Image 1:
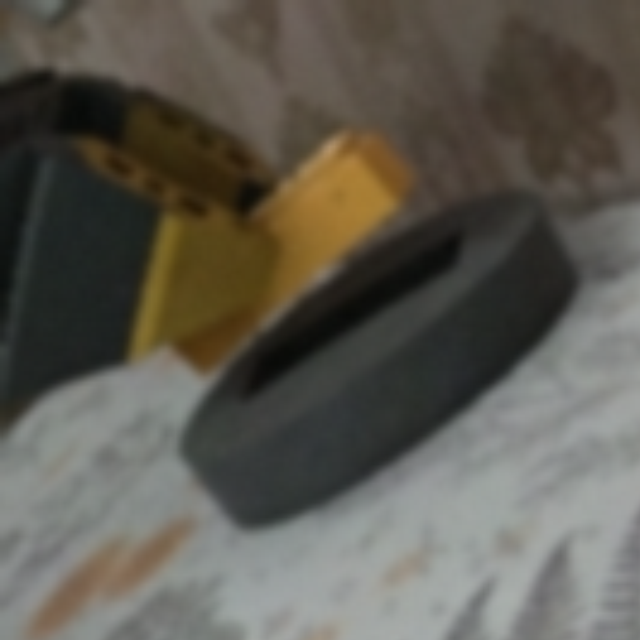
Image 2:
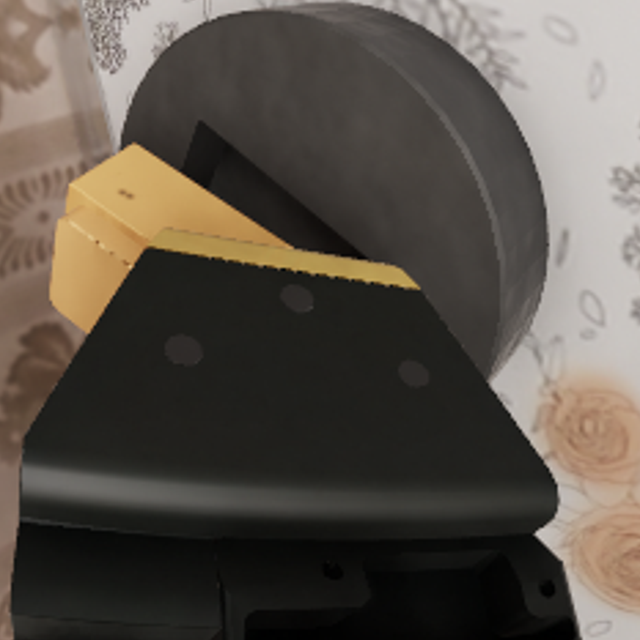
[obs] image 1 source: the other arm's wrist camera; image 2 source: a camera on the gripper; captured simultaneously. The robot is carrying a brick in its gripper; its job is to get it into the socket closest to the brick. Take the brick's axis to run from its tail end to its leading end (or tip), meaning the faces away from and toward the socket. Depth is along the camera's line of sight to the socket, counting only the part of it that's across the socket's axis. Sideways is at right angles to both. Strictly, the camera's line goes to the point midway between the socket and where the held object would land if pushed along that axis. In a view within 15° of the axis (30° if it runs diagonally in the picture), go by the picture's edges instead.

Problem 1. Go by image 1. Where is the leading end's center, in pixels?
(308, 275)
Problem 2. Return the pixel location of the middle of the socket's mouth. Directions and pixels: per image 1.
(351, 312)
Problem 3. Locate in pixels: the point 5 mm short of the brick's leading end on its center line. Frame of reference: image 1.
(297, 263)
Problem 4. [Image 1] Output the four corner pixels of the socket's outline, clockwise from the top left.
(256, 358), (465, 227), (457, 266), (239, 406)
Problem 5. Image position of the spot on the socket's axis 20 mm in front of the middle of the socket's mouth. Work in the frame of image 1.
(317, 257)
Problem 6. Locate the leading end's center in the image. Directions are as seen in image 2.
(239, 280)
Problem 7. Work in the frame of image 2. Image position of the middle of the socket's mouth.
(274, 255)
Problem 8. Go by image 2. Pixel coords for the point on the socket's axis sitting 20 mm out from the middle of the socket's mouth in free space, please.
(215, 288)
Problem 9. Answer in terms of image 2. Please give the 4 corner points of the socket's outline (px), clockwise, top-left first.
(199, 118), (417, 299), (351, 392), (163, 221)
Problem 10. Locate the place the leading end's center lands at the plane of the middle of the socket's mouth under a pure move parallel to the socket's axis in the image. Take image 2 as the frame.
(291, 251)
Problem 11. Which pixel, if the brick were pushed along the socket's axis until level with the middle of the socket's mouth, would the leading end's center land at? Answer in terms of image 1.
(339, 325)
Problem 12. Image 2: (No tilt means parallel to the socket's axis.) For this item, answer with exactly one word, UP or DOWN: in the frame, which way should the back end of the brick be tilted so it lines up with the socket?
UP
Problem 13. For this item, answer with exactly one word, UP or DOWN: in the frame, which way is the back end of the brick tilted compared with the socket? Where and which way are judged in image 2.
DOWN
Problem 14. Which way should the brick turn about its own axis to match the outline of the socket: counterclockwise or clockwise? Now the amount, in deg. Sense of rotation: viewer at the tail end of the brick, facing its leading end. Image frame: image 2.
clockwise, 1°
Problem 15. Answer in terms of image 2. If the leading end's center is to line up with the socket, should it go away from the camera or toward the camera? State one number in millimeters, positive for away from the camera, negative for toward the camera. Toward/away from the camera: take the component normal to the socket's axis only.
5.3
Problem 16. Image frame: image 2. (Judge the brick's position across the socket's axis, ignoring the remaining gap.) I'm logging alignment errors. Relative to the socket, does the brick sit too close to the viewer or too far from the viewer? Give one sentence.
It sits too close to the viewer.
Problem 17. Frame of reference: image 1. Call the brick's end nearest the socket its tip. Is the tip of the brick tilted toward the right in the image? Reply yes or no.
yes
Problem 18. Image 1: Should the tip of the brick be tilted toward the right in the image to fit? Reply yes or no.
no
